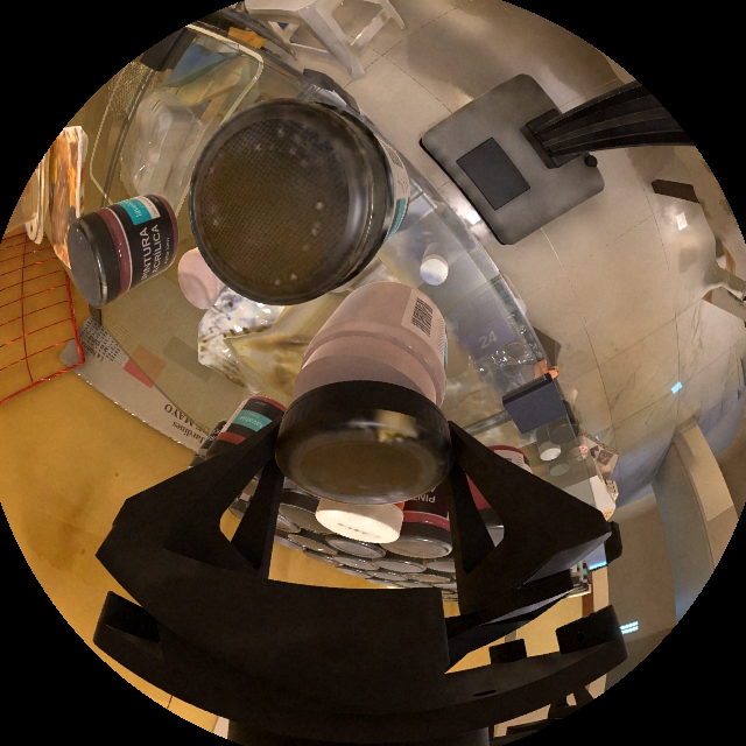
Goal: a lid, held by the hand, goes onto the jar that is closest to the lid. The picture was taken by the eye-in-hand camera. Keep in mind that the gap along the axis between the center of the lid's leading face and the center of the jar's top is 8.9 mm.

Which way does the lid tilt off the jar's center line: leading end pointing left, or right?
left
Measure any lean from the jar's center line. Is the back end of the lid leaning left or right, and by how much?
Right, 13°
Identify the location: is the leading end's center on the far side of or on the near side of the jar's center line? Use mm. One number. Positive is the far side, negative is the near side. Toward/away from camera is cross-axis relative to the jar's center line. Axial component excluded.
4.6
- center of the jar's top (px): [359, 416]
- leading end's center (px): [364, 443]
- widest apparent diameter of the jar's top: 146 px
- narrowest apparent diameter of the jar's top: 96 px
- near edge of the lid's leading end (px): [386, 382]
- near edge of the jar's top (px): [377, 359]
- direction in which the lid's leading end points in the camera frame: [0.01, -0.65, 0.76]
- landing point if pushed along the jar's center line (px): [369, 426]
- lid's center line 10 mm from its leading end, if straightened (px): [357, 463]
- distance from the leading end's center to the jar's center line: 7.2 mm
